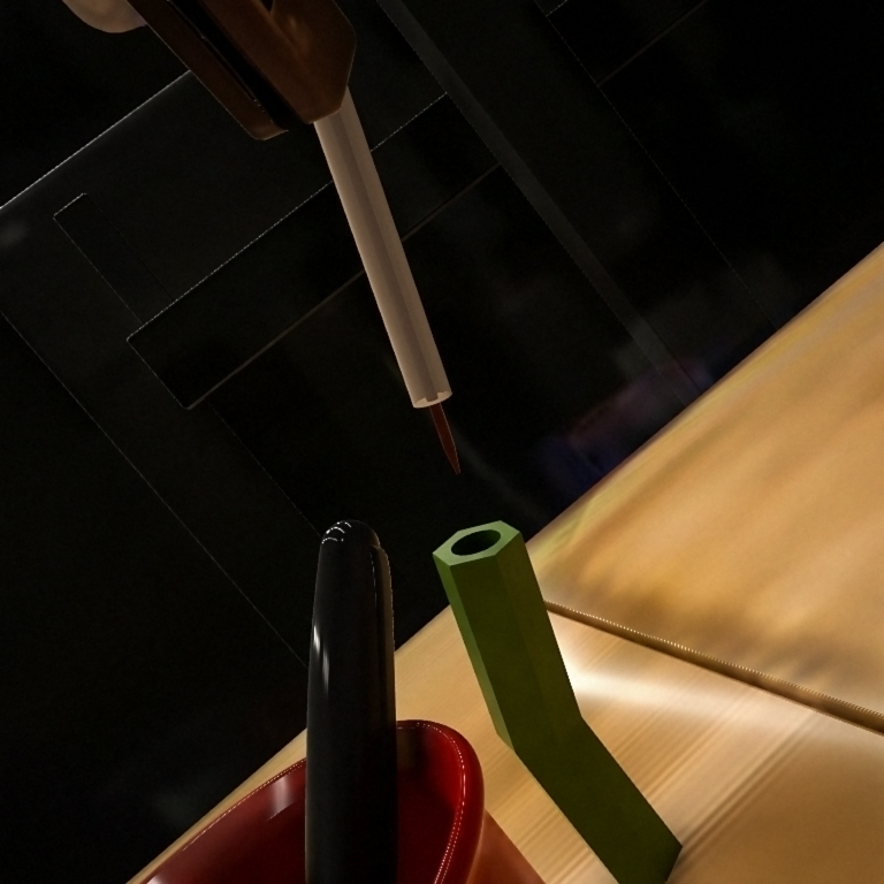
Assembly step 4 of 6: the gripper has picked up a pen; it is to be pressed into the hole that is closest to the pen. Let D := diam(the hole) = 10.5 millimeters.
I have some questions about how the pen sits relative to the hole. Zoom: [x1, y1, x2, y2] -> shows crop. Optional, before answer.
[320, 370, 580, 630]
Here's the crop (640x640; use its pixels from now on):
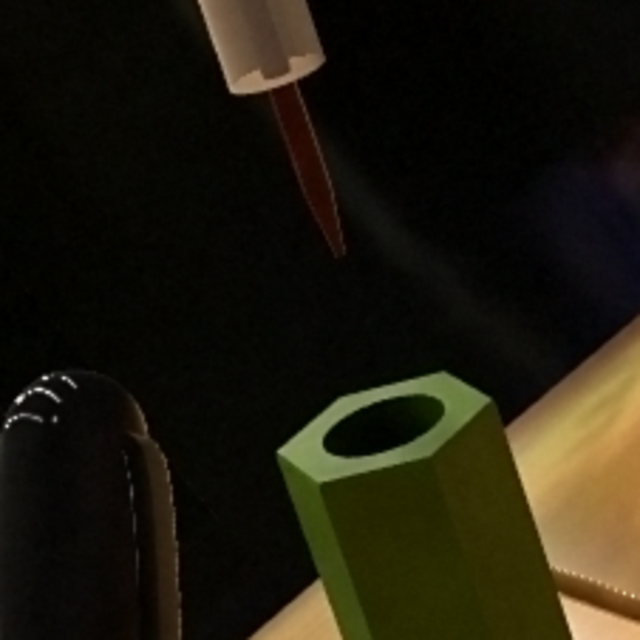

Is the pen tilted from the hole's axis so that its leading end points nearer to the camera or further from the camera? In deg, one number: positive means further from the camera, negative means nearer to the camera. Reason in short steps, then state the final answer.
If it were straight, the pen would be seen about 71° from end-on
It's seen about 72° from end-on
Its tail end leans 72 - 71 = 1° further from the camera, so its leading end points nearer to the camera
So: -1

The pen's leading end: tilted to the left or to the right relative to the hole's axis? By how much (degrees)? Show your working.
Leading end at (340, 254)
20 mm back along its center line: (261, 27)
If it were straight, that would be at (262, 28)
The difference has a component of 0.5 px to the left
At about 12.64 px/mm, that's 0.5 / 12.64 = 0.0 mm
Its tail end leans asin(0.0 / 20) = 0° that way
So: 0°

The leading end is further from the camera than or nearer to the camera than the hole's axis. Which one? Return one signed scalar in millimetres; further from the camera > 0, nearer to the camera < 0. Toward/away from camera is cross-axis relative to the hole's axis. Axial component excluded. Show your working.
Leading end at (340, 254), hole at (383, 425)
Gap along the axis ≈ 14.1 mm
Pushed straight in, it lands at (392, 406)
Its miss has a component of 14.9 px further from the camera
Scale that way ≈ 4.71 px/mm
Offset = 14.9 / 4.71 = 3.2 mm
So: 3.2

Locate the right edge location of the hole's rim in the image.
(444, 404)

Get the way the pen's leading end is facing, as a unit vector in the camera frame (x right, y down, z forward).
[0.31, 0.91, 0.28]

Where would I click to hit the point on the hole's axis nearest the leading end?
(330, 271)
